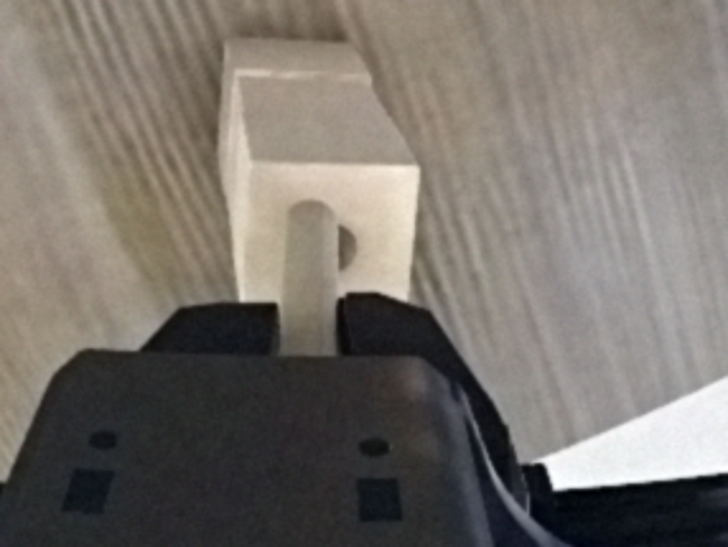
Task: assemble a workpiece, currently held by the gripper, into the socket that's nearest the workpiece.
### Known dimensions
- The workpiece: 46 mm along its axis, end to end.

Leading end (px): (311,221)
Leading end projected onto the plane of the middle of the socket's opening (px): (308,213)
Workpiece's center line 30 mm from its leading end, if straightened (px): (339,310)

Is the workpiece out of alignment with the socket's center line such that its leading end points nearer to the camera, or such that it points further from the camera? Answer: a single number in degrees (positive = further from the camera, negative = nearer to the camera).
-3

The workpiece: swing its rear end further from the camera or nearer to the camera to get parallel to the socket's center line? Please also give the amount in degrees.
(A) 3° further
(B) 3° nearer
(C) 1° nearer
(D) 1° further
B

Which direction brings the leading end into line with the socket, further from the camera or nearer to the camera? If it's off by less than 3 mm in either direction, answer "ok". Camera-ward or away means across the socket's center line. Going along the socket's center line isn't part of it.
Further

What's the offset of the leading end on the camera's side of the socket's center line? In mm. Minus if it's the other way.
7.5
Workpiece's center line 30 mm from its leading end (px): (309,326)

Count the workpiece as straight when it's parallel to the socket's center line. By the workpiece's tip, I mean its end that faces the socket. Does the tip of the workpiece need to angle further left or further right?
Further left
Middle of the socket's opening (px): (329,249)
